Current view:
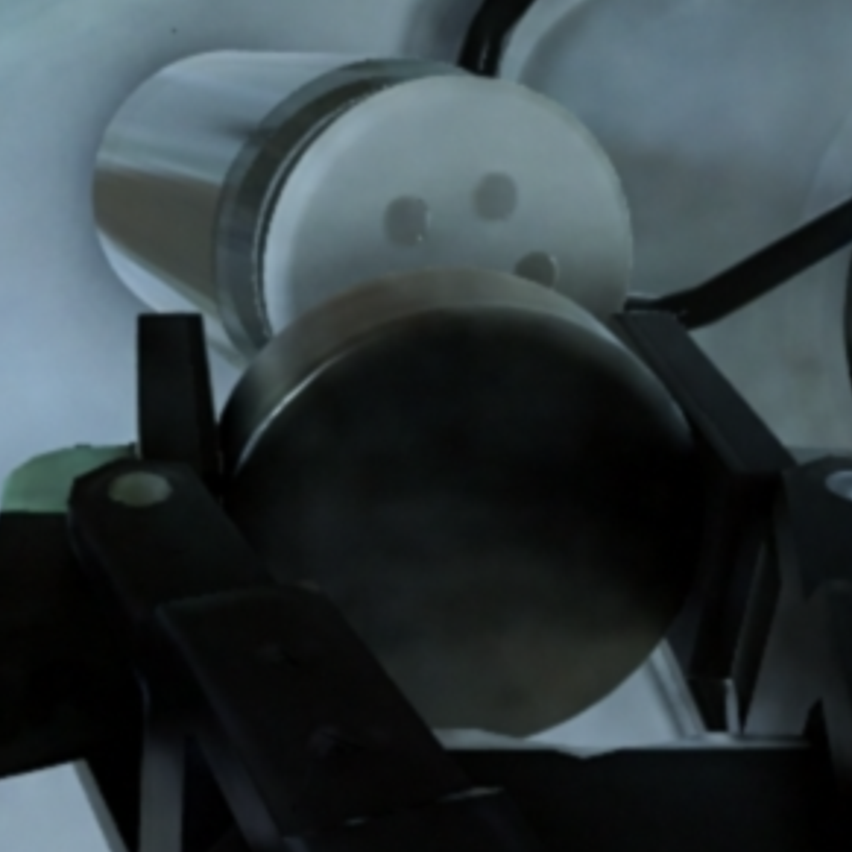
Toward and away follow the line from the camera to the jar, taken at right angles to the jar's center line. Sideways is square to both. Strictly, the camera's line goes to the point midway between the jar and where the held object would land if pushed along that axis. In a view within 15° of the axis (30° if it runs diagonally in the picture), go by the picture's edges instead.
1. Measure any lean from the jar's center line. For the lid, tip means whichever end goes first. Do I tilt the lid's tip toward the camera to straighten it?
Yes.
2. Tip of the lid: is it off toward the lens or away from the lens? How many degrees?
Away from the lens, 6°
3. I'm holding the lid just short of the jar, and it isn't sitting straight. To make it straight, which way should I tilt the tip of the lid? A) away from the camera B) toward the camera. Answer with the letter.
B
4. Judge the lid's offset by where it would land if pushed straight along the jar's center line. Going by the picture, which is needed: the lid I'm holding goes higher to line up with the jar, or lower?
higher
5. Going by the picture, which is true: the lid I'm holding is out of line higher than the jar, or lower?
lower
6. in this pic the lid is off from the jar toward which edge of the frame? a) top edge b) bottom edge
b
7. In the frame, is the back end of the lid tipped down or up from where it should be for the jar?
down
